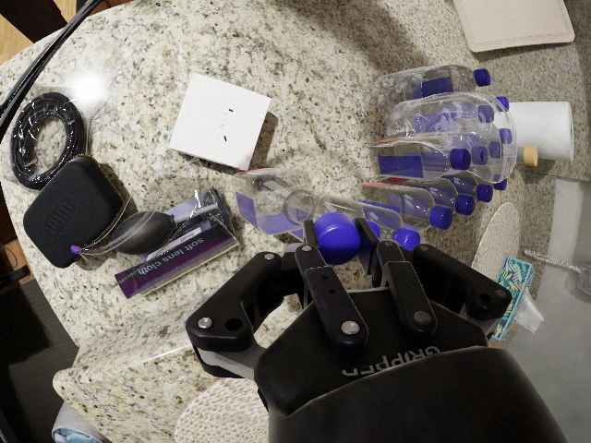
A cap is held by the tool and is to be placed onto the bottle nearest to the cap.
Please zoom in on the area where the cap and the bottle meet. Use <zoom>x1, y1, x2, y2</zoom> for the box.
<zoom>270, 180, 380, 290</zoom>
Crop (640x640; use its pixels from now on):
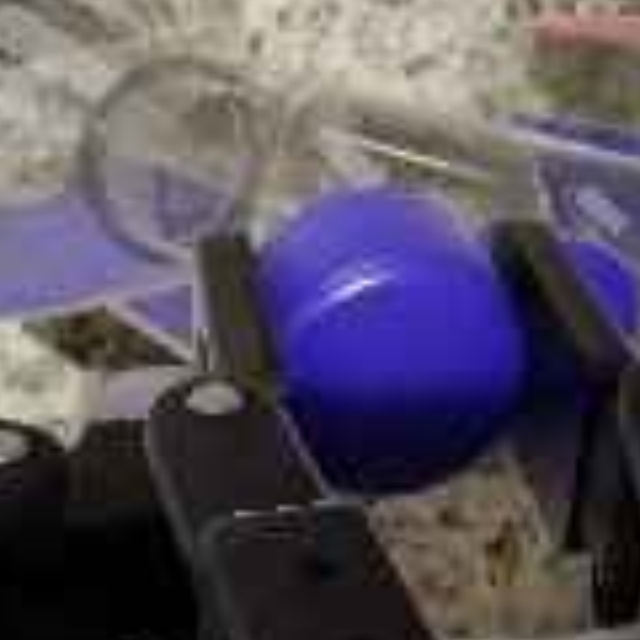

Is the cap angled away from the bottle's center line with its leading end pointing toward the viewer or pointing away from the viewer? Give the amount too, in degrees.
15° away

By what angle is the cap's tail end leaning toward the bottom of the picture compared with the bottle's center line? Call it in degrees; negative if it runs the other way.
18
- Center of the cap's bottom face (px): [365, 308]
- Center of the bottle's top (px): [237, 182]
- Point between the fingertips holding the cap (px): [367, 300]
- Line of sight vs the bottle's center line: 29°
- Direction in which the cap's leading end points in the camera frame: [-0.05, -0.40, 0.92]
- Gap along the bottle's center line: 35.7 mm
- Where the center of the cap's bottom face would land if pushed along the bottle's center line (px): [228, 246]
